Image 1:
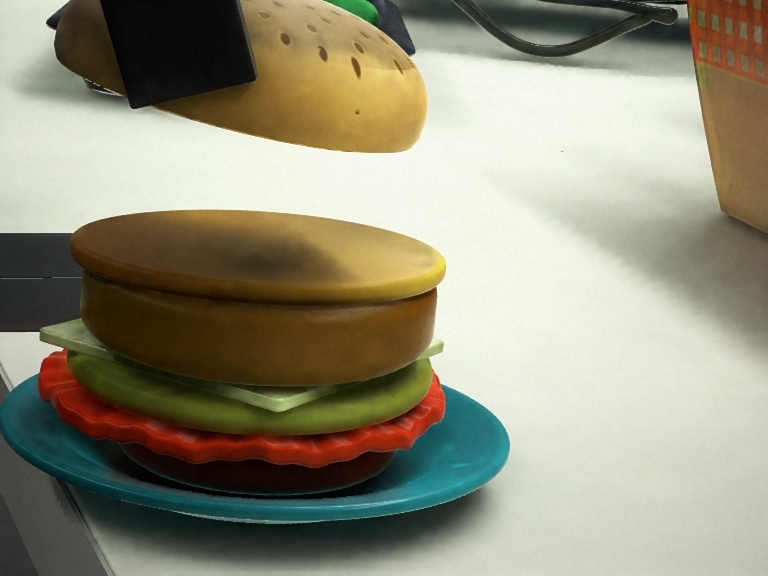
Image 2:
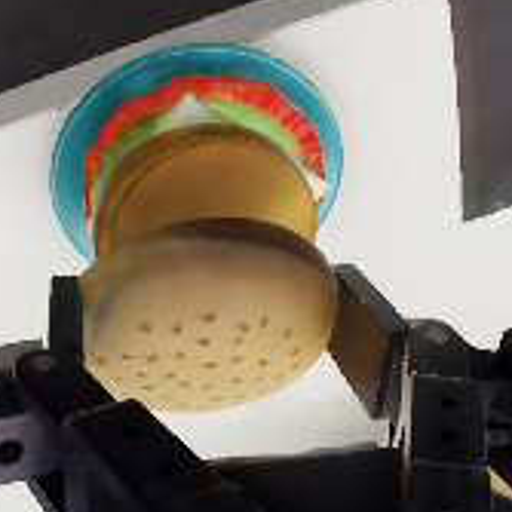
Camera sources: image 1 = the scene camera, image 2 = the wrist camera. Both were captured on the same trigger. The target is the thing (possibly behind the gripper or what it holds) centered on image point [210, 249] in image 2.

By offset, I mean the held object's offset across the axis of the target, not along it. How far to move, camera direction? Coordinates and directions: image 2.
7.1 mm away from the camera.
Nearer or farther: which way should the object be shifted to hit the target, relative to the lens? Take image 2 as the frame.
Farther
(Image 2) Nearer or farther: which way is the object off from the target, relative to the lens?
Nearer
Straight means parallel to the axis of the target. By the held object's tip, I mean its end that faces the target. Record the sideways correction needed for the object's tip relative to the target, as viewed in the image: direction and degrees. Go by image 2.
Left, 2°
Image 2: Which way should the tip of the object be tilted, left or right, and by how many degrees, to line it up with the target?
Left, 2 degrees
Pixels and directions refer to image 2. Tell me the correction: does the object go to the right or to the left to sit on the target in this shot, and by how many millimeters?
To the right, 5.6 millimeters
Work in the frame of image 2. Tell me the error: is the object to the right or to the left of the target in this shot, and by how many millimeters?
To the left, 5.6 millimeters
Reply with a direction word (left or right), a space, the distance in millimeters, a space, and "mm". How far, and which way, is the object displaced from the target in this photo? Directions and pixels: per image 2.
left 5.6 mm
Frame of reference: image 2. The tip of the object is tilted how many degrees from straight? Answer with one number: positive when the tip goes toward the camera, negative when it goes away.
+10°
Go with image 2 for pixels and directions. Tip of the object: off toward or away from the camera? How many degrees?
Toward, 10°
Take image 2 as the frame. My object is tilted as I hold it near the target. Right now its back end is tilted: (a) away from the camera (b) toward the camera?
a
